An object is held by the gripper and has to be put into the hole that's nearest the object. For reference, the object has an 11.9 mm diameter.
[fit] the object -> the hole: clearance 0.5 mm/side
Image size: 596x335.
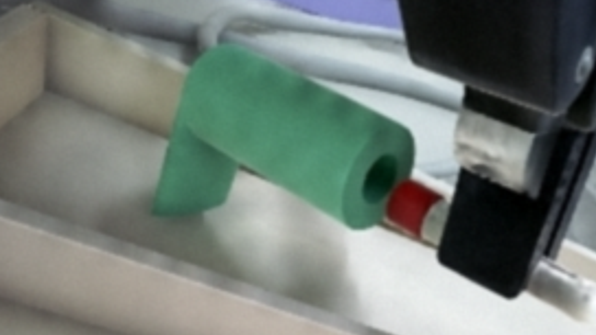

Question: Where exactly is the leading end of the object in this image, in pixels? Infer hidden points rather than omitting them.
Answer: [396, 198]
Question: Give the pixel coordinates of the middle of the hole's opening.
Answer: [380, 179]
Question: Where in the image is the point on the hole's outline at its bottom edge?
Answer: [367, 203]
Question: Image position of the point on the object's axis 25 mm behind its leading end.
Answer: [479, 244]
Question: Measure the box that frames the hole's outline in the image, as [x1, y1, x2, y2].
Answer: [362, 153, 397, 204]
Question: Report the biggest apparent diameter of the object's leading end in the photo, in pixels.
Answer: 47
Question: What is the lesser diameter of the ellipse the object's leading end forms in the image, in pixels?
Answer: 22
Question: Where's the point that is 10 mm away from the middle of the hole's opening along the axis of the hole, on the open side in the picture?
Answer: [413, 197]
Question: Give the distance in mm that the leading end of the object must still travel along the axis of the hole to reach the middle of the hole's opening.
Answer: 2 mm
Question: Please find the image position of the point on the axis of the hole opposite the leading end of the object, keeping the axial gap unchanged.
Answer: [388, 183]
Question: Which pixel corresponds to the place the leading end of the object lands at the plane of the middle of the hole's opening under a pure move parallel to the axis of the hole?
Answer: [388, 194]
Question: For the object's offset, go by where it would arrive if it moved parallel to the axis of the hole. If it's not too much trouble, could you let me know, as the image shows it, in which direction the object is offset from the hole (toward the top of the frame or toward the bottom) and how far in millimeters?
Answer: Toward the bottom of the frame, 2 mm
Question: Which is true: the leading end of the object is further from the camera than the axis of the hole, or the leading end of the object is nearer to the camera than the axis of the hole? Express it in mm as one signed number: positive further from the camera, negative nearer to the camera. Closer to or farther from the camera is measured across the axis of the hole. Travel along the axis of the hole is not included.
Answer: 7
